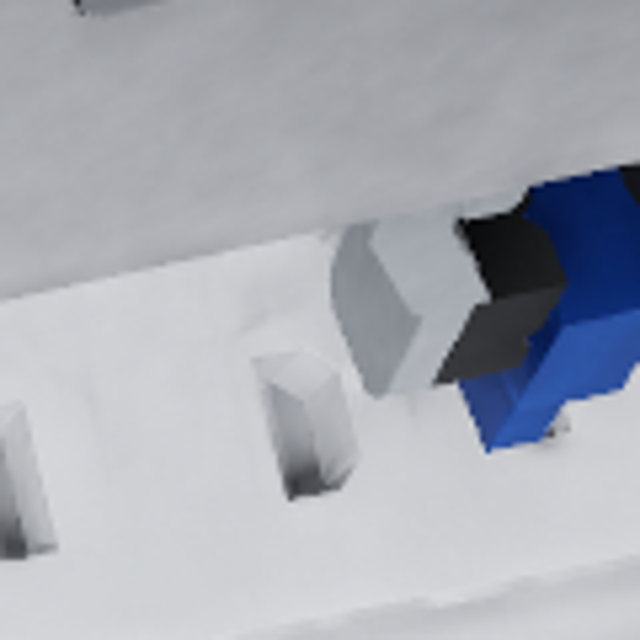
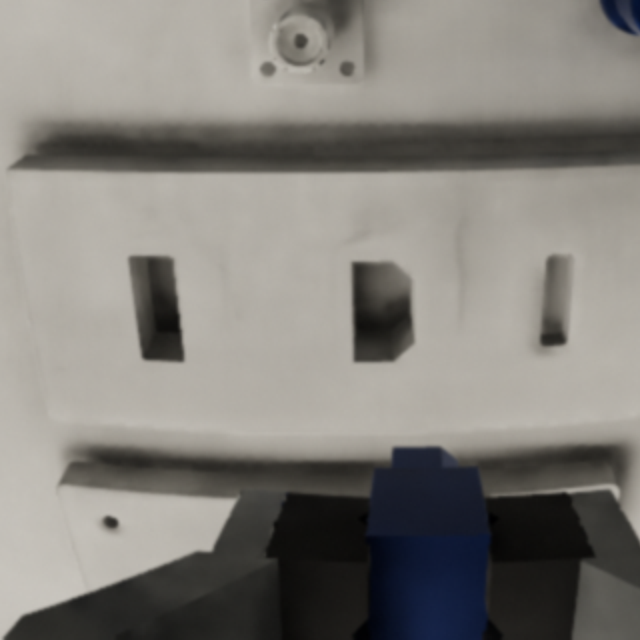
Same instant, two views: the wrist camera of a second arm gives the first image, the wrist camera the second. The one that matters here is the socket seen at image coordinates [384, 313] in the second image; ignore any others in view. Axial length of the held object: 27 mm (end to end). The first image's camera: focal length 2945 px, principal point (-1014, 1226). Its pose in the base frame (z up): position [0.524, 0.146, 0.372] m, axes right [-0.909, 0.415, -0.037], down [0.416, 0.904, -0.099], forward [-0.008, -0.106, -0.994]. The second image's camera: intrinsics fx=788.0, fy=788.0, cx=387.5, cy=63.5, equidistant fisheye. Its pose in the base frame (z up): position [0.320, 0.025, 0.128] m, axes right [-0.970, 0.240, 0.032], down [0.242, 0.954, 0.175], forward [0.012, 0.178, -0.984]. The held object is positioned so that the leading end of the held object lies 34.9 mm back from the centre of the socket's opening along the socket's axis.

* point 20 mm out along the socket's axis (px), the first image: (380, 357)

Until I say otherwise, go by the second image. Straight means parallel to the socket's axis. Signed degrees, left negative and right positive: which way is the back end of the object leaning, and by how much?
-3°

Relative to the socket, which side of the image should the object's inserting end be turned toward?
Left
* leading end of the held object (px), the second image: (425, 502)

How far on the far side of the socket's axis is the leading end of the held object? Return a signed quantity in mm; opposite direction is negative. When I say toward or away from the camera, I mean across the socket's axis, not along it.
+10.4
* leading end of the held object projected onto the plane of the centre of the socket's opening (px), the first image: (363, 491)
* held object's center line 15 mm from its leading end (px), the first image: (544, 300)

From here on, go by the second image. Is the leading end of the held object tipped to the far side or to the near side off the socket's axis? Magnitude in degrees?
14° to the far side

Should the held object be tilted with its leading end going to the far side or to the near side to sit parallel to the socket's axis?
near side
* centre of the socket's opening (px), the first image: (310, 420)

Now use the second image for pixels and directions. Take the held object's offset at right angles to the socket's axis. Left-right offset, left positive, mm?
-3.5 mm
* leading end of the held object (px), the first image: (497, 382)
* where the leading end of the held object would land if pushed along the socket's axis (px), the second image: (409, 365)
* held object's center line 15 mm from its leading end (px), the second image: (426, 562)
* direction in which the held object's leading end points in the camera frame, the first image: [0.14, 0.32, 0.94]
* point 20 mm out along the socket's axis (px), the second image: (388, 380)

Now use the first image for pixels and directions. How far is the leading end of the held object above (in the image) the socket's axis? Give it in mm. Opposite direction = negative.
-9.1

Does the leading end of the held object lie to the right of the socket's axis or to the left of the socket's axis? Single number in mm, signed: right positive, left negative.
+6.0

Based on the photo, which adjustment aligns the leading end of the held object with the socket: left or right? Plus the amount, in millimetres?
6.0 mm left
